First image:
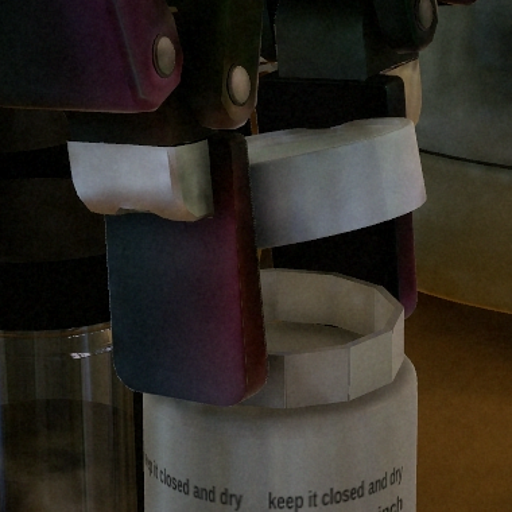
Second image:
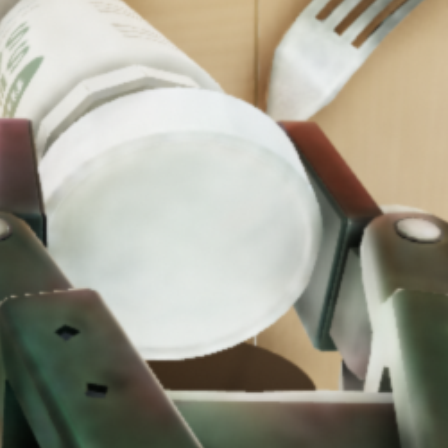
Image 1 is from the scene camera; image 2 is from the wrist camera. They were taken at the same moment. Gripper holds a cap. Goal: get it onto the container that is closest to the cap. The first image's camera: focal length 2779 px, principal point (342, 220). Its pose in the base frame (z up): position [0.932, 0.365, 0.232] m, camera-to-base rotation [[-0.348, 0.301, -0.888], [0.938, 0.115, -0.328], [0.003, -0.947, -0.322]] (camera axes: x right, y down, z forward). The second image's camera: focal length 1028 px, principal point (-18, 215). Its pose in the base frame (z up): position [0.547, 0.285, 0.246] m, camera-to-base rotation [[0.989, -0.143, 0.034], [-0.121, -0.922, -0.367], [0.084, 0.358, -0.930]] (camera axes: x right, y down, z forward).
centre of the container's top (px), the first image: (280, 310)
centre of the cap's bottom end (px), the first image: (284, 225)
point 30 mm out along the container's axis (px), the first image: (279, 112)
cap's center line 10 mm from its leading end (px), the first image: (271, 157)
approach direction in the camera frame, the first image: [0.00, 0.95, 0.32]
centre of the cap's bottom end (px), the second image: (164, 207)
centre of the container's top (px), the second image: (143, 183)
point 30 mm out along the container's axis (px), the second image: (193, 256)
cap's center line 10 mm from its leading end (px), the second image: (174, 247)
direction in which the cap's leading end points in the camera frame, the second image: [0.01, -0.58, 0.81]
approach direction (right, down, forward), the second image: [-0.08, -0.36, 0.93]
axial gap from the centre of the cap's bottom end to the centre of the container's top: 13.1 mm
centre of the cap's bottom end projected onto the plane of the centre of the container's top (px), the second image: (144, 179)
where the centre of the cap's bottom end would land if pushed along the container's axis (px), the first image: (284, 311)
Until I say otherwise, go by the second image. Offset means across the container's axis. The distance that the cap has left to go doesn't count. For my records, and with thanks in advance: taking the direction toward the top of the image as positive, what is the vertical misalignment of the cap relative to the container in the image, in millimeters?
+0.8 mm
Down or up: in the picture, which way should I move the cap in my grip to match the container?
down
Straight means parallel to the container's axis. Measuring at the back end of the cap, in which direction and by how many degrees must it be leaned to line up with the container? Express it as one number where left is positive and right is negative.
-5°
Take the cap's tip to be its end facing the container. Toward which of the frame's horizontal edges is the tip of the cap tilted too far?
Toward the top edge
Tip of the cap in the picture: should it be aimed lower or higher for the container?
lower
